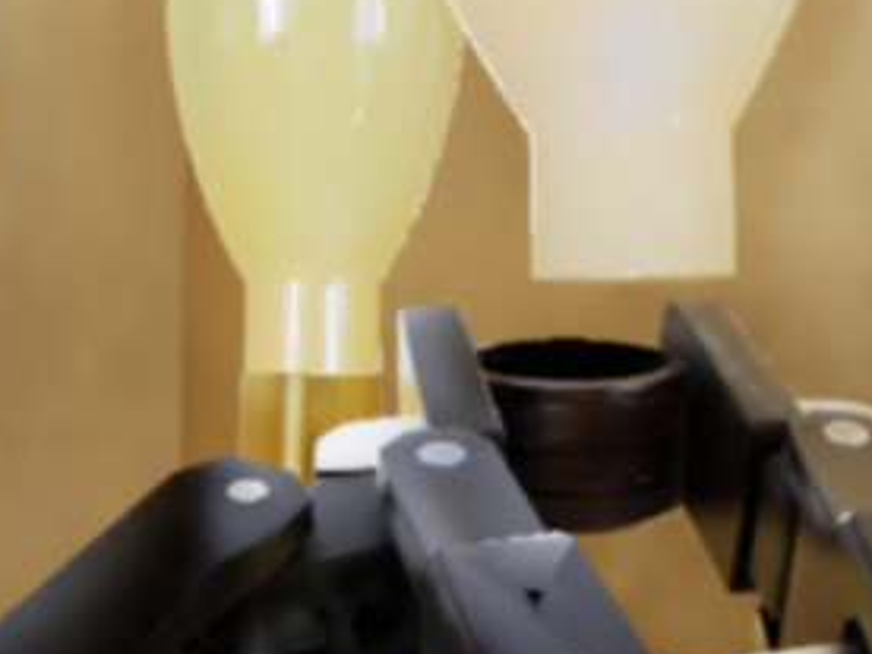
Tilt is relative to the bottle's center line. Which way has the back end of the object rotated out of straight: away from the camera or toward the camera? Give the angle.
Away from the camera, 12°

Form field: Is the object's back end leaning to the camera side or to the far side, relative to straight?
The back end leans 12° to the far side.

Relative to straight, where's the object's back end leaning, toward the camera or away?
It's leaning away from the camera.

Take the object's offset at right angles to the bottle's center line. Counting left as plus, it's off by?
8 mm

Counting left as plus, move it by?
-8 mm
